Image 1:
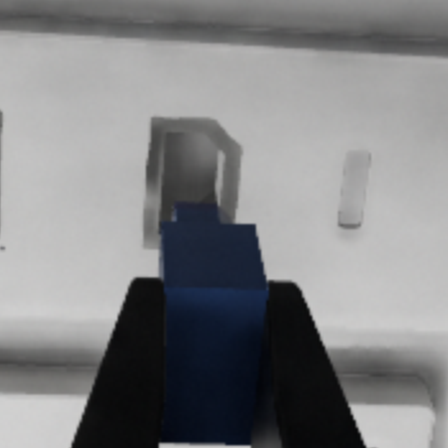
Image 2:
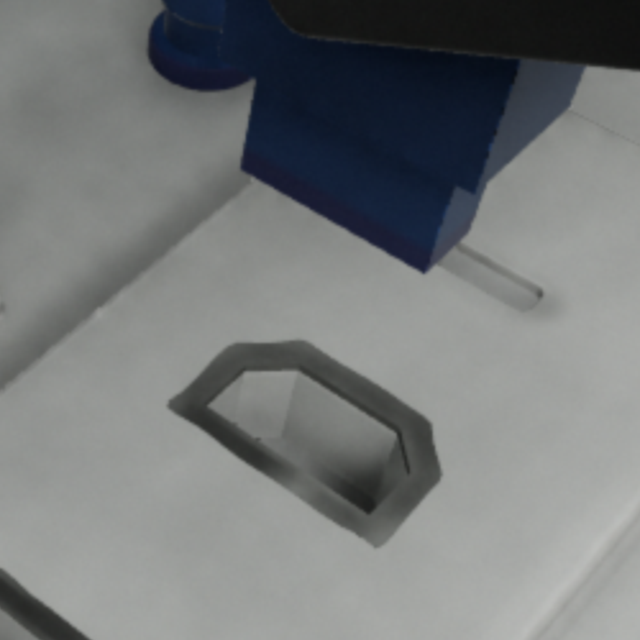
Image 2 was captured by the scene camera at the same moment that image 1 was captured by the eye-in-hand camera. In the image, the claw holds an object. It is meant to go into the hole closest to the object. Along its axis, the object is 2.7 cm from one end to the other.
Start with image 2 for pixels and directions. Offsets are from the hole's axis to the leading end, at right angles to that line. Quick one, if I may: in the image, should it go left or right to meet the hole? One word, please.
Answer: right
